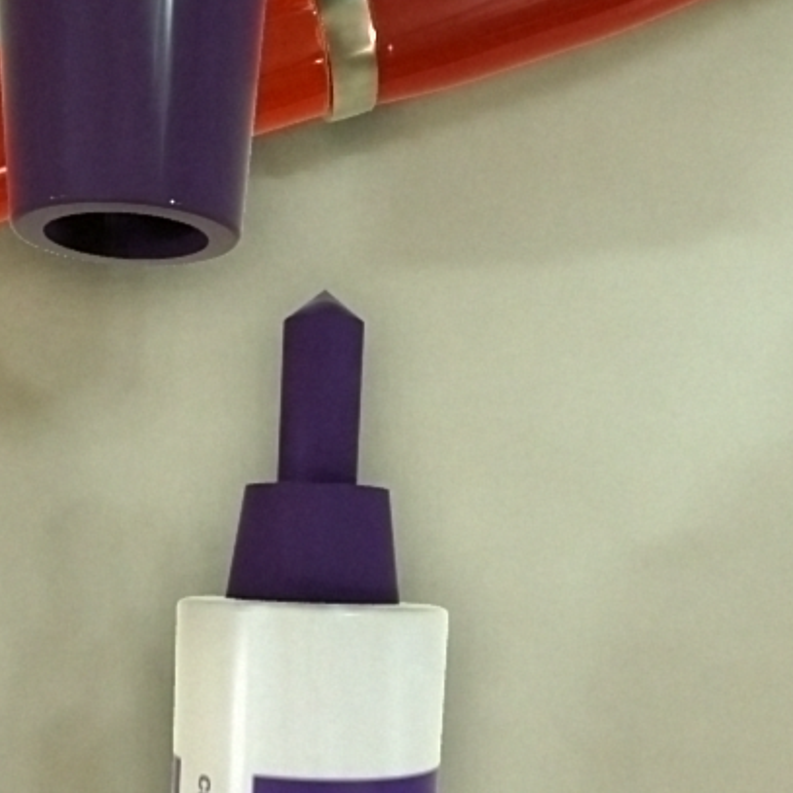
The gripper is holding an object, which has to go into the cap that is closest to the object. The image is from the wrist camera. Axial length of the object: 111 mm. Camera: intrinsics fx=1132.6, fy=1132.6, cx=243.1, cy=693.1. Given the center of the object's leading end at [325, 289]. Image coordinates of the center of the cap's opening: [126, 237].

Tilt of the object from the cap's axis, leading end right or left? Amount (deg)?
0 degrees
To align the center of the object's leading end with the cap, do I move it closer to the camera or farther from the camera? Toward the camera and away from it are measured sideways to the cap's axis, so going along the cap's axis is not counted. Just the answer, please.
Farther
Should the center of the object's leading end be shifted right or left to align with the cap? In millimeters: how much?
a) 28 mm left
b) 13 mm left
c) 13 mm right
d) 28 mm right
b
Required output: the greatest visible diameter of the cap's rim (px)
167 px
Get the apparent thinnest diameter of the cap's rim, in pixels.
47 px
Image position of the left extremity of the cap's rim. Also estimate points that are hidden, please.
[43, 233]
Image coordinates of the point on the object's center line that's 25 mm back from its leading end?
[308, 695]
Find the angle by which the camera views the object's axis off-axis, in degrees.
76 degrees
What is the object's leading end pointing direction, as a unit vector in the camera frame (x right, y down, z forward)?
[0.04, -0.99, -0.11]
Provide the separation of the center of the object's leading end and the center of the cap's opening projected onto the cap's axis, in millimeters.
5 mm
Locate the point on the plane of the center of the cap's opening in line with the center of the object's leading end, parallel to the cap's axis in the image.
[328, 205]
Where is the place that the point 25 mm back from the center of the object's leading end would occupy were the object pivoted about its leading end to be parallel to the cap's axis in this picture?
[308, 695]
